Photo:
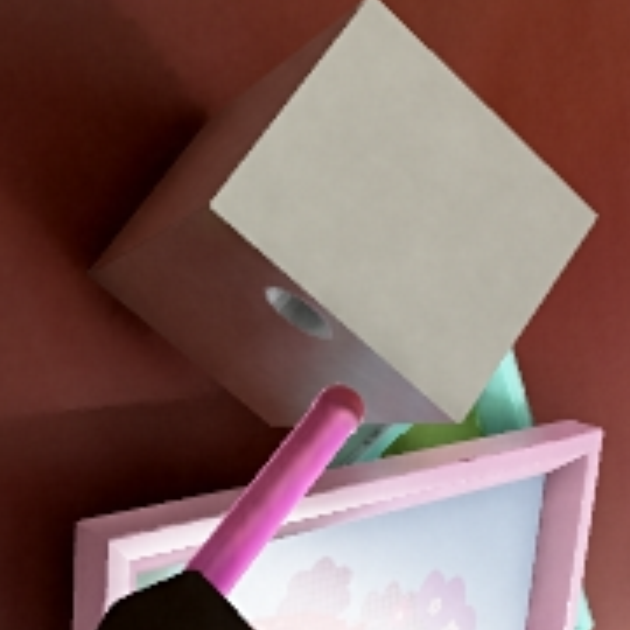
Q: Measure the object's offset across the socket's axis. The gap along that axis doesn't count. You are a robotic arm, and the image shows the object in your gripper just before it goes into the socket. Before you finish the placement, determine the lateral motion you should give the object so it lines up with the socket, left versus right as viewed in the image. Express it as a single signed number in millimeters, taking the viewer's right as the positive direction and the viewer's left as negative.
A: -14.8 mm
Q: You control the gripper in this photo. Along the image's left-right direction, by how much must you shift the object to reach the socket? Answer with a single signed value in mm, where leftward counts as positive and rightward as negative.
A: +14.8 mm
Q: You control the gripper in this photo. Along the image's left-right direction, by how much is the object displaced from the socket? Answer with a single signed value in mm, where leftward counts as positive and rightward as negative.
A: -14.8 mm
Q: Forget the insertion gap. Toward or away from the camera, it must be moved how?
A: Away from the camera
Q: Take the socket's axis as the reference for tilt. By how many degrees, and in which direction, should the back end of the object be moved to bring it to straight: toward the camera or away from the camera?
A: 17°, away from the camera
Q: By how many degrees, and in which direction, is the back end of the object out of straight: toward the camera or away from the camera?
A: 17°, toward the camera
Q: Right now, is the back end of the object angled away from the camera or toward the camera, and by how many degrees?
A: Toward the camera, 17 degrees
